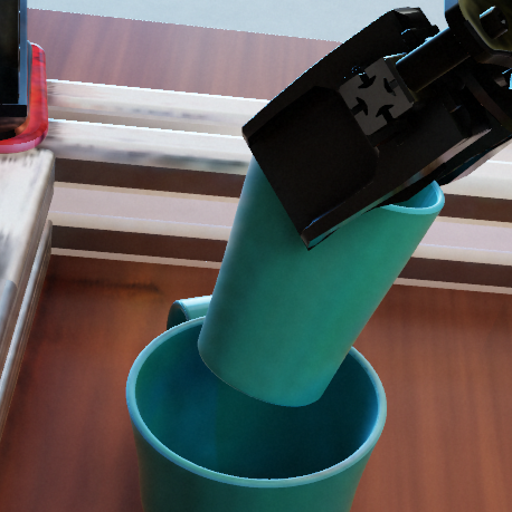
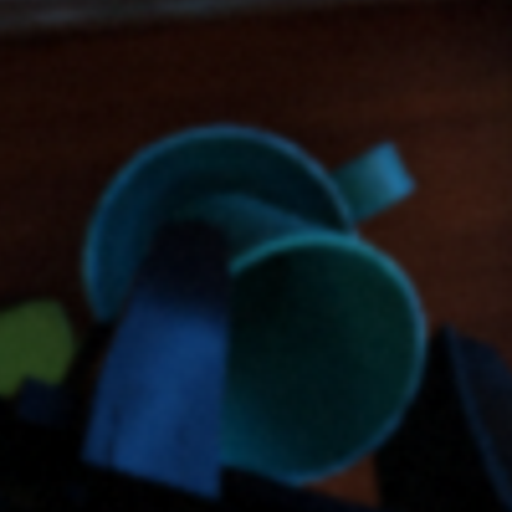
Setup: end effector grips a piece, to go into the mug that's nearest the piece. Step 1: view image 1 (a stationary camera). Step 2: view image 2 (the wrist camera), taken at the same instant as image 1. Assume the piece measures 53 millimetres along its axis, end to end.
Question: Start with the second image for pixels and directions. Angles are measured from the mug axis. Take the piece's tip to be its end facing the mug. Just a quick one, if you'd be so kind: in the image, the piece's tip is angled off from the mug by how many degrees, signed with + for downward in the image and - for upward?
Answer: -15°

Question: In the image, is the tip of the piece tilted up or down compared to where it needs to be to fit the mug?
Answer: up

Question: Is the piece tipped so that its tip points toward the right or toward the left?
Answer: Its tip points toward the left.

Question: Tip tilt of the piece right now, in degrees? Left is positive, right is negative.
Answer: +13°

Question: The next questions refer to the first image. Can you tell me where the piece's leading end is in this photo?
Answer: (259, 368)

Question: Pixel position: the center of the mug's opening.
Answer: (257, 391)

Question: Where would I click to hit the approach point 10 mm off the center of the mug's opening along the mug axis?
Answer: (262, 356)

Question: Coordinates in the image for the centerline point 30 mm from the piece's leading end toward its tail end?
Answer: (311, 253)

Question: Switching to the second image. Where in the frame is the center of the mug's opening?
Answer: (222, 264)

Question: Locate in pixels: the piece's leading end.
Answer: (221, 264)

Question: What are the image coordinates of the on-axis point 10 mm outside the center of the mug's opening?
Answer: (223, 266)

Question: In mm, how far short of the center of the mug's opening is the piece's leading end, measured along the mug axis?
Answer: 7 mm

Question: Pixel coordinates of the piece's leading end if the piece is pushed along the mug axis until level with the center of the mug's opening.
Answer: (221, 263)

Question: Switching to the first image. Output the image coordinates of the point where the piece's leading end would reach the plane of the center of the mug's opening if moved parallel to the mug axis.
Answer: (256, 392)
